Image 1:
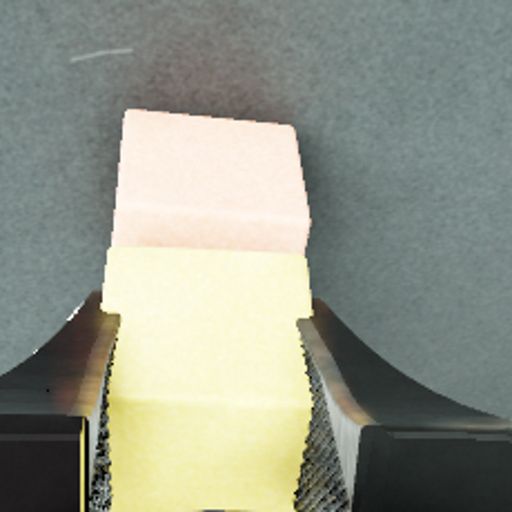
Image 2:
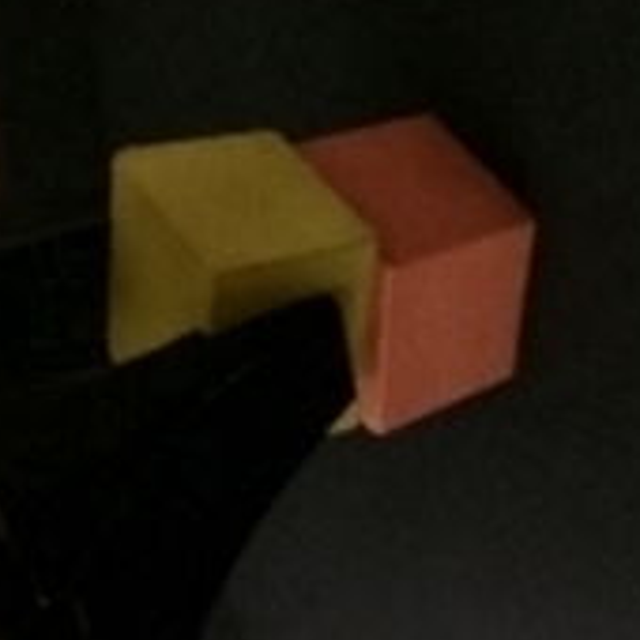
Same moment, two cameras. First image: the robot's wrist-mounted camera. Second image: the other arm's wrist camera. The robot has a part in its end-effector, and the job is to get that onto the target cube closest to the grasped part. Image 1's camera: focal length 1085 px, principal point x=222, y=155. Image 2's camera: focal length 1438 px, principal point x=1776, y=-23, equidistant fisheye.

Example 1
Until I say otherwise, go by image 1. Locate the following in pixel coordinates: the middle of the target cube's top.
x=202, y=290

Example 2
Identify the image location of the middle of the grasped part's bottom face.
x=202, y=316

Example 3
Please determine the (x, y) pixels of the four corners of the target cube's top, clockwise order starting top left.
x=116, y=202, x=312, y=222, x=280, y=369, x=101, y=353

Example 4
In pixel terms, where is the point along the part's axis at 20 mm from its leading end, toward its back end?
x=201, y=402

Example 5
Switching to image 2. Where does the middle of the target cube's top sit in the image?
x=326, y=293

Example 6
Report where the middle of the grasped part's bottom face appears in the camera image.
x=314, y=276

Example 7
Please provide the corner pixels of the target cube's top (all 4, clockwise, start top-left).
x=283, y=145, x=389, y=267, x=378, y=438, x=272, y=315

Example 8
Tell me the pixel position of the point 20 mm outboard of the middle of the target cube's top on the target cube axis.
x=236, y=326

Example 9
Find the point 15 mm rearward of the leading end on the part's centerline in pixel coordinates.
x=246, y=292

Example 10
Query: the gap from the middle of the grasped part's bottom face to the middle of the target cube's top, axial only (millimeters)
3

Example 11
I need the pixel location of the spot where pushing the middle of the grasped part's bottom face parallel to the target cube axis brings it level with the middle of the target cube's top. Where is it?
x=326, y=272

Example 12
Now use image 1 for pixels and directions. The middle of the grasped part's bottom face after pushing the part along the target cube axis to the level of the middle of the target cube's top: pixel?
x=202, y=307

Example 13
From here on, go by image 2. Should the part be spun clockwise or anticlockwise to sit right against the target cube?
clockwise

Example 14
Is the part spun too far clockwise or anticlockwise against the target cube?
anticlockwise

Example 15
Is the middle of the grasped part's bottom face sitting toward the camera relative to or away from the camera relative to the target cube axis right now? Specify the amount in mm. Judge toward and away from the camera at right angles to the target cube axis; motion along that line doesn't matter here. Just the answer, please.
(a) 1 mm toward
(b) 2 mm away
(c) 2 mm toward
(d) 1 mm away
c

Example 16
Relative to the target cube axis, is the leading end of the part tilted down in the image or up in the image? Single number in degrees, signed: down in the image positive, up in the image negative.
+4.1

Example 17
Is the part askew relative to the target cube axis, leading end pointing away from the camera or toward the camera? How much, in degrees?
3.9 deg away

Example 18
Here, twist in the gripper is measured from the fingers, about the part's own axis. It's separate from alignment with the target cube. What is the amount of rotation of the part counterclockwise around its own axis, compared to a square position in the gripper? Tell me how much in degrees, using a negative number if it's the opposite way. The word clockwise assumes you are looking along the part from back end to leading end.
-1.1

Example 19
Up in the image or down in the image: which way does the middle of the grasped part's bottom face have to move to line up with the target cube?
Down

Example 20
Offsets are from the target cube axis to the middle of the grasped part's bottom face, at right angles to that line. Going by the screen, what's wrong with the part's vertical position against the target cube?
It's high
